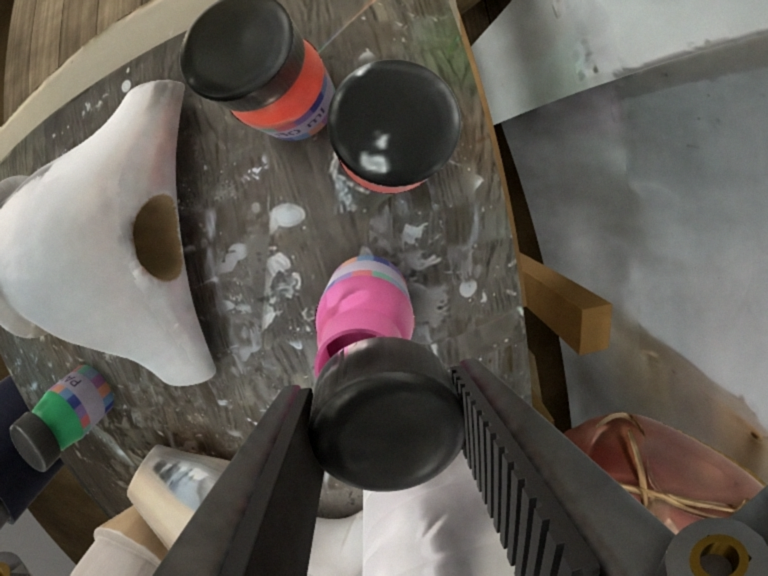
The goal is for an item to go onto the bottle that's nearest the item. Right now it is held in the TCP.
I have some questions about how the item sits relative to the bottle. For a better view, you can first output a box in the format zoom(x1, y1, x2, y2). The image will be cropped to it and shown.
zoom(300, 310, 520, 530)
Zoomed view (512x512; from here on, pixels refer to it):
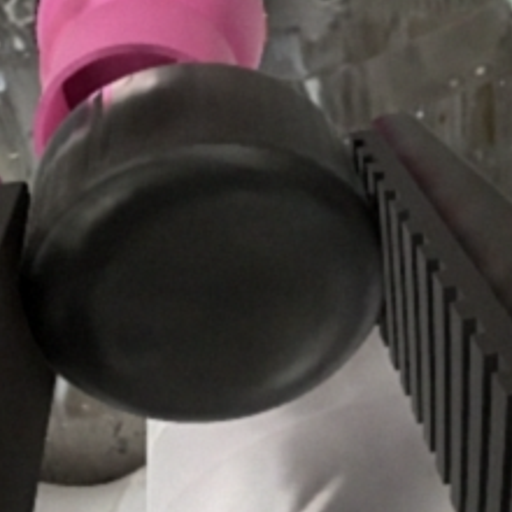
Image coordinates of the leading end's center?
[194, 206]
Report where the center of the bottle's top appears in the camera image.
[139, 141]
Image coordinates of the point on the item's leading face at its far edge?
[187, 325]
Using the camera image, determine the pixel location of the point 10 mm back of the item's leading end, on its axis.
[201, 261]
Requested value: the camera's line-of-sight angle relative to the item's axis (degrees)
34
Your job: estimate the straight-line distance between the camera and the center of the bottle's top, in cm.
11.0 cm
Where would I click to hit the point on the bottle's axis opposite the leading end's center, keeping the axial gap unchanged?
[131, 222]
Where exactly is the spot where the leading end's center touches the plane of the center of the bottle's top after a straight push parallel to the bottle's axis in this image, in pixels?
[193, 126]
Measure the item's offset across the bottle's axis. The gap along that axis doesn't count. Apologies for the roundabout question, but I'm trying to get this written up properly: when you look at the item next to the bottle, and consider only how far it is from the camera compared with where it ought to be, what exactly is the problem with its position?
It's too close to the camera
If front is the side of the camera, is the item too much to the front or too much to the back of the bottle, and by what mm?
Too much to the front, 2.5 mm.
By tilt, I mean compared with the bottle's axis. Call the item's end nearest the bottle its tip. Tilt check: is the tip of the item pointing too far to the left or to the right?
left
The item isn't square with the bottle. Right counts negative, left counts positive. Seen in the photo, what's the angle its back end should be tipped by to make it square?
3°
